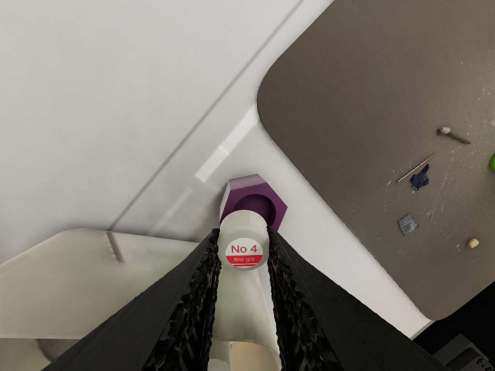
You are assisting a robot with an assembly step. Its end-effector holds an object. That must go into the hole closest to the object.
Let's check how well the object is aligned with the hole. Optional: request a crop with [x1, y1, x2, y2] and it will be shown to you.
[180, 140, 320, 280]
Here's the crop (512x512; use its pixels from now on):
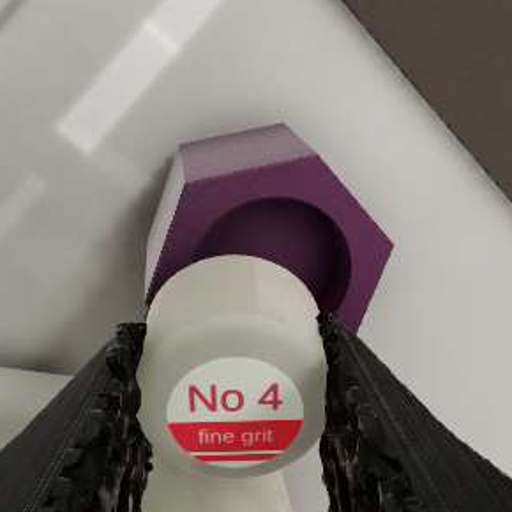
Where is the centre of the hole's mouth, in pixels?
[272, 275]
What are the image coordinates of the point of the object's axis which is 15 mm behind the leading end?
[234, 392]
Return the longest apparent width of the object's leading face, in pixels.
175 px
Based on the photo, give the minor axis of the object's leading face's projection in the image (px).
148 px
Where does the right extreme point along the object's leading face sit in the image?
[319, 311]
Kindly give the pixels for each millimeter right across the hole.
5.1
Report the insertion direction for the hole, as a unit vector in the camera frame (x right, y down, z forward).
[-0.14, -0.26, 0.96]
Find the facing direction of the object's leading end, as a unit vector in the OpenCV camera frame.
[-0.02, -0.33, 0.94]
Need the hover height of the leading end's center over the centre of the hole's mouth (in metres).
0.014 m
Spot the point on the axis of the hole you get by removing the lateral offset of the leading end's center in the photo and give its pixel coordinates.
[286, 310]
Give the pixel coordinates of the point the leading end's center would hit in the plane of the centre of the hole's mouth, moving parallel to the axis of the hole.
[225, 294]
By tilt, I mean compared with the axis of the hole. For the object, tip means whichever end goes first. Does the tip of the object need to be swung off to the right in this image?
No.
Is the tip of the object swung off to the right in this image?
Yes.
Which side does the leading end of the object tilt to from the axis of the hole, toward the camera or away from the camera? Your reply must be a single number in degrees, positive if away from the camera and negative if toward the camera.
-3
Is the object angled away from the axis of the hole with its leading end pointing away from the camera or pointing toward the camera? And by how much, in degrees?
Toward, 3°
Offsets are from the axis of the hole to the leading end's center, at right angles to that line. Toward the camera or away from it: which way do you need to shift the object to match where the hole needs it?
Toward
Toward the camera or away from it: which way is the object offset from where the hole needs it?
Away
